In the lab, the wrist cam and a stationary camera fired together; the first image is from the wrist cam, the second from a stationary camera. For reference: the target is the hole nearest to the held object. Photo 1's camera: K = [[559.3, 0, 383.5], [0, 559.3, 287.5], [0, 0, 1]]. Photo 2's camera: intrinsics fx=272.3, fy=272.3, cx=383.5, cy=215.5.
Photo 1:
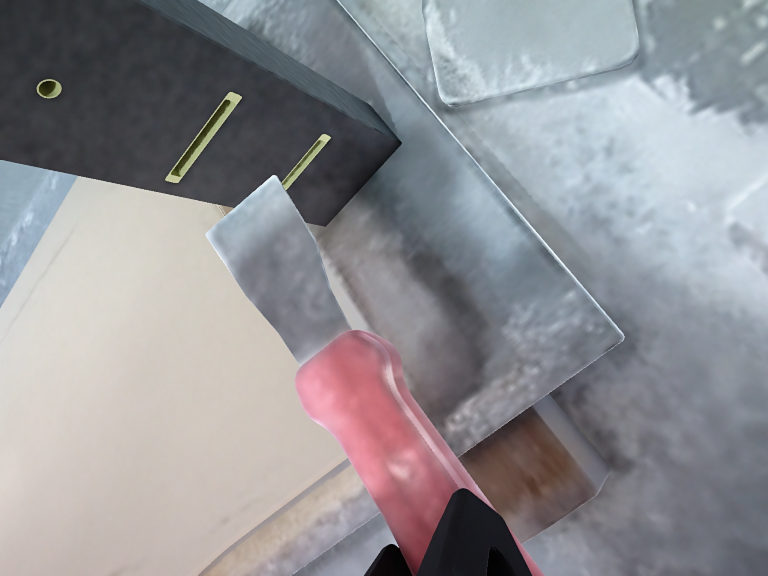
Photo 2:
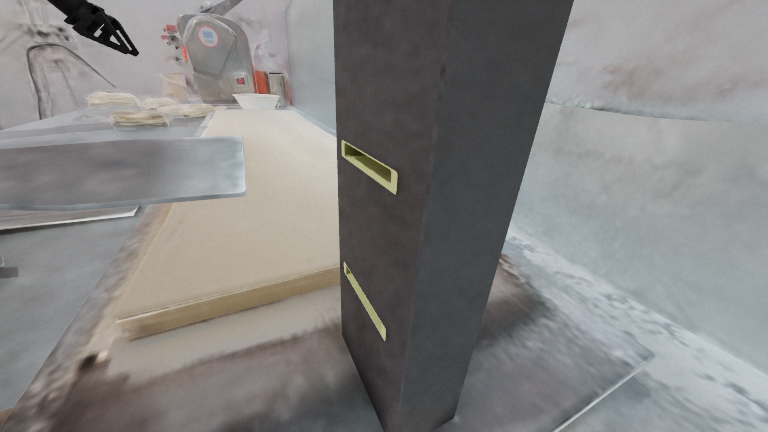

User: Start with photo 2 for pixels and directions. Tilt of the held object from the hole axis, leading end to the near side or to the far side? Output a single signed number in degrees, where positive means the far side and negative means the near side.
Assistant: -1.3
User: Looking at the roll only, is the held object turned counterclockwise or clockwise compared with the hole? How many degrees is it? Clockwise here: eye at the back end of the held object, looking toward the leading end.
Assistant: 11.3 deg clockwise
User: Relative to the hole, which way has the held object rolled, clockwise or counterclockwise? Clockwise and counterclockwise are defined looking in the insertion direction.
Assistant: Clockwise
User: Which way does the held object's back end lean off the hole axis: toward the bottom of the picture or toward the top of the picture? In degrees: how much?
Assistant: 0.3 deg up
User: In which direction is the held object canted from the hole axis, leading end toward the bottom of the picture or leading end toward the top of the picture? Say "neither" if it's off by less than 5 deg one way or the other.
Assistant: neither
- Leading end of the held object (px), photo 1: (239, 204)
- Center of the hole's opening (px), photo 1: (202, 139)
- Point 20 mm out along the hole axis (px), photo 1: (230, 182)
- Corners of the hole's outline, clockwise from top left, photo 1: (225, 98), (236, 103), (181, 177), (169, 174)
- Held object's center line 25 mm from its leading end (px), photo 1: (278, 266)
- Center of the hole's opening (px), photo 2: (363, 162)
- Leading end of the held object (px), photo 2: (245, 160)
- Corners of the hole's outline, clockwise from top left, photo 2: (344, 142), (391, 170), (390, 189), (344, 156)
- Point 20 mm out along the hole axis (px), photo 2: (291, 168)
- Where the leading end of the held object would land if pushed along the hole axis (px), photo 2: (363, 152)
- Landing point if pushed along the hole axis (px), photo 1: (195, 138)
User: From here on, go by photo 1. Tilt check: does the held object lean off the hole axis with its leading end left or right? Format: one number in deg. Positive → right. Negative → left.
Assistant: +1.1
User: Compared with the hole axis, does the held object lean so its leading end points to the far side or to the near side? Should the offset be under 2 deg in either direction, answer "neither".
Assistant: neither
